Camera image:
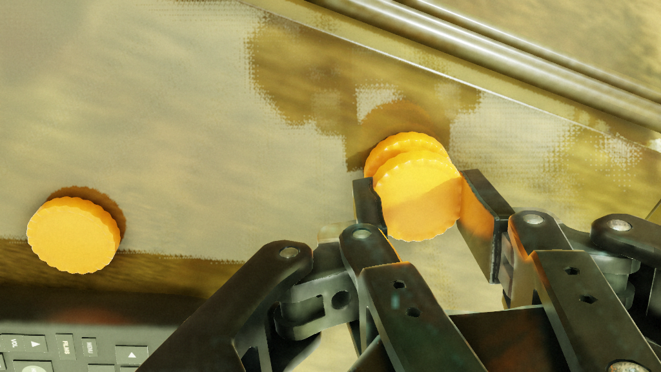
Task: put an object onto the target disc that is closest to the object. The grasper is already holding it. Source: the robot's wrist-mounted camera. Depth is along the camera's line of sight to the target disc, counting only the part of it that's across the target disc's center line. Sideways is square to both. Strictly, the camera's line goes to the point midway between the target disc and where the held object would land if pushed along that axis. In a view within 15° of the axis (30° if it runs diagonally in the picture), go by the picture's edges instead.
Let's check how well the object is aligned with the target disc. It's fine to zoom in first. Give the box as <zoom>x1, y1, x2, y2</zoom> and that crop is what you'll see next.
<zoom>300, 90, 460, 250</zoom>
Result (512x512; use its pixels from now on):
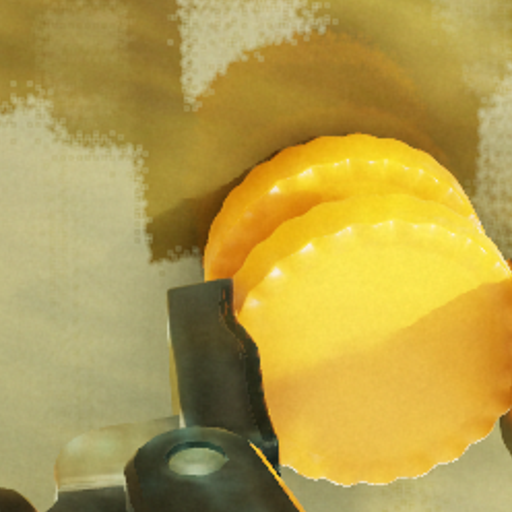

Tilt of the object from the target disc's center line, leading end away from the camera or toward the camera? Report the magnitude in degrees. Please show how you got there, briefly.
If it were straight, the object would be seen about 33° from end-on
It's seen about 32° from end-on
Its rear end leans 33 - 32 = 1° toward the camera, so its leading end points away from the camera
So: away, 1°

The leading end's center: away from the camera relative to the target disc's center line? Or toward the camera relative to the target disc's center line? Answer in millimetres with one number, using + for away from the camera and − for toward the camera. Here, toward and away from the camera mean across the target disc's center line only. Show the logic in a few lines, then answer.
Leading end at x=365, y=326, target disc at x=350, y=287
Gap along the axis ≈ 11.1 mm
Pushed straight on, it lands at x=347, y=275
Its miss has a component of 12.6 px toward the camera
Scale that way ≈ 7.58 px/mm
Offset = 12.6 / 7.58 = 1.7 mm
So: -1.7

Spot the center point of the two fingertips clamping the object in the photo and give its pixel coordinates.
x=367, y=353

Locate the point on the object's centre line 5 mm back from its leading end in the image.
x=374, y=351

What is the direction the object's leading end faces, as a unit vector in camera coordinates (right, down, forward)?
[-0.05, -0.49, 0.87]

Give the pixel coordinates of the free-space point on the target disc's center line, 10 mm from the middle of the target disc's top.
x=366, y=334

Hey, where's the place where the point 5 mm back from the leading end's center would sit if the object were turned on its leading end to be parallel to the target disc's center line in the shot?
x=374, y=352

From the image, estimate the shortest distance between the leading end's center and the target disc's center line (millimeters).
1.7 mm
